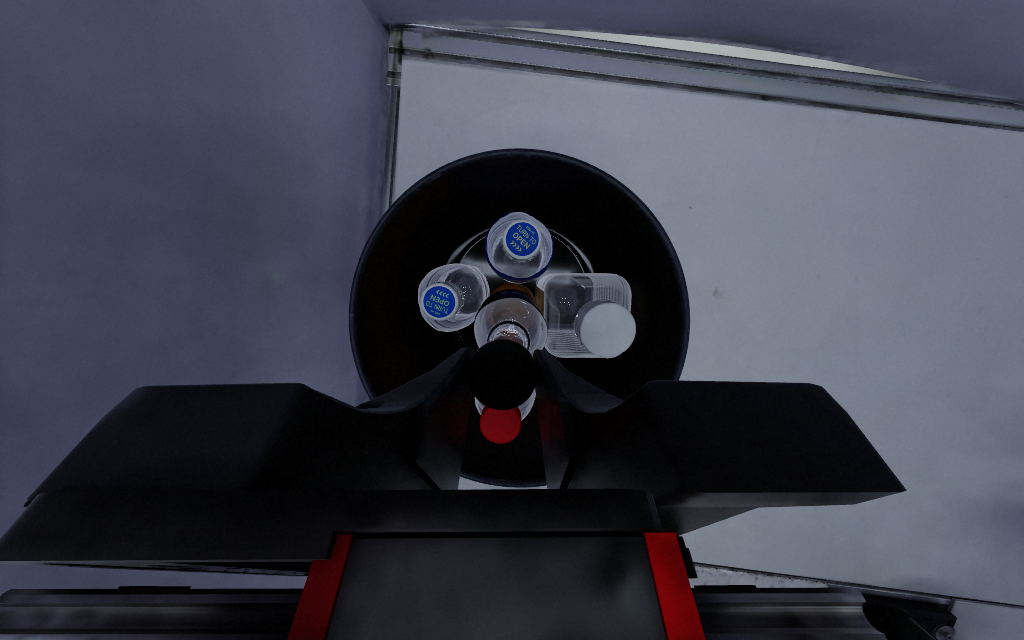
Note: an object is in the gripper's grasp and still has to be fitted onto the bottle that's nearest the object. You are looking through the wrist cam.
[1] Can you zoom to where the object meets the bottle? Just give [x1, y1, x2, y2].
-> [440, 290, 580, 430]
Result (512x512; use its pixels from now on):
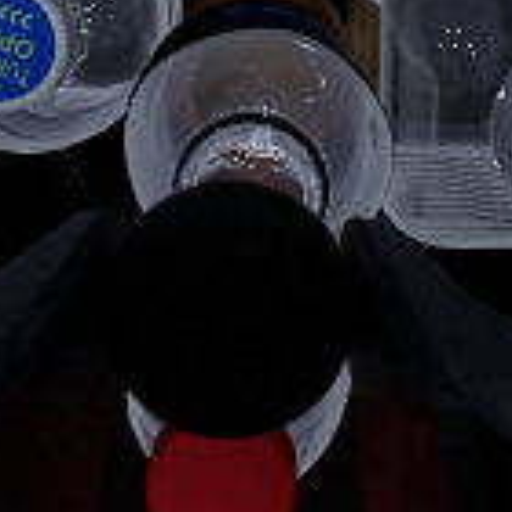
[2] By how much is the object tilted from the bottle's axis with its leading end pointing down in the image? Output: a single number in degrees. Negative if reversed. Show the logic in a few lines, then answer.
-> Leading end at (230, 300)
10 mm back along its center line: (228, 309)
If it were straight, that would be at (226, 327)
The difference has a component of 16.9 px up in the image
At about 8.32 px/mm, that's 16.9 / 8.32 = 2.0 mm
Its back end leans asin(2.0 / 10) = 12° that way, so its leading end points down in the image
Answer: 12
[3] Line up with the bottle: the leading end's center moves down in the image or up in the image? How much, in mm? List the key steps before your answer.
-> Leading end at (230, 300), bottle at (247, 205)
Gap along the axis ≈ 70.2 mm
Pushed straight on, it lands at (252, 182)
Its miss has a component of 22.9 px up in the image
Scale that way ≈ 5.25 px/mm
Offset = 22.9 / 5.25 = 4.4 mm
Answer: 4.4 mm down
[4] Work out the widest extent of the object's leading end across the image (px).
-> 244
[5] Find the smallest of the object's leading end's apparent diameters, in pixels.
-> 240
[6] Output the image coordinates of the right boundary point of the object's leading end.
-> (352, 300)
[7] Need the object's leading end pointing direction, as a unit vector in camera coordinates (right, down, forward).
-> [0.00, 0.06, 1.00]
